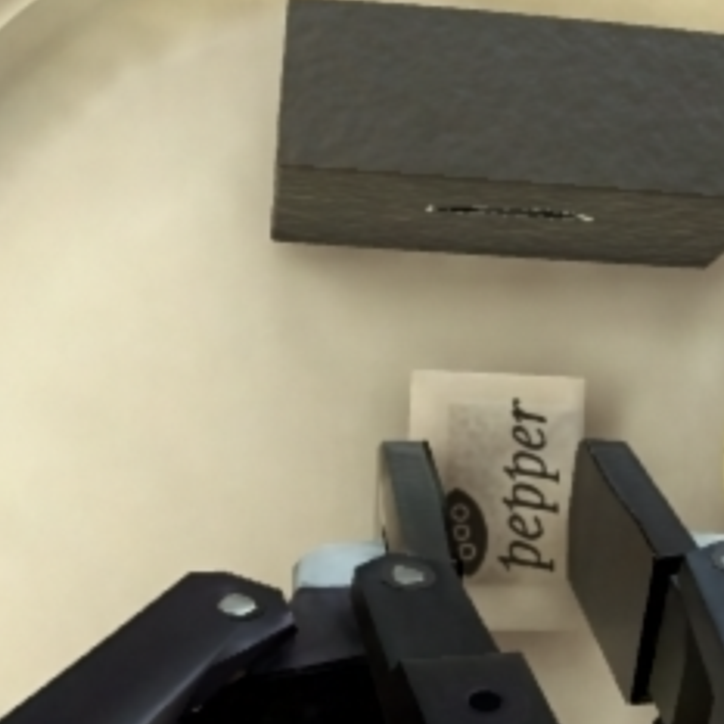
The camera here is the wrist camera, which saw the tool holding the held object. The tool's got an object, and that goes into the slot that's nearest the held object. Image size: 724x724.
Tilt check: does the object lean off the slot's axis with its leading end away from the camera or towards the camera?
towards
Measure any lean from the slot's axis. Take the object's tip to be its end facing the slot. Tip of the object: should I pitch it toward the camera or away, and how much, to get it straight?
Away, 3°
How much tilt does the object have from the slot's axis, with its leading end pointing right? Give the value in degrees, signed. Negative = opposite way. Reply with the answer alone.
1
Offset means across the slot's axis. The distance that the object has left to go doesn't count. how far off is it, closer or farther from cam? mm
farther, 6 mm
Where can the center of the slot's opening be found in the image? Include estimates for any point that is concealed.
(499, 210)
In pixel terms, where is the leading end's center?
(500, 374)
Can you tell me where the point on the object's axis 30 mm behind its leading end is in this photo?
(492, 575)
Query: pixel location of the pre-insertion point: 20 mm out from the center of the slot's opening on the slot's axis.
(498, 340)
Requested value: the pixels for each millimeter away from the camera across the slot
2.2
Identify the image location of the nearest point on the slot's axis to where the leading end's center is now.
(497, 365)
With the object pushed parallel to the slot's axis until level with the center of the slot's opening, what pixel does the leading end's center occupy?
(501, 224)
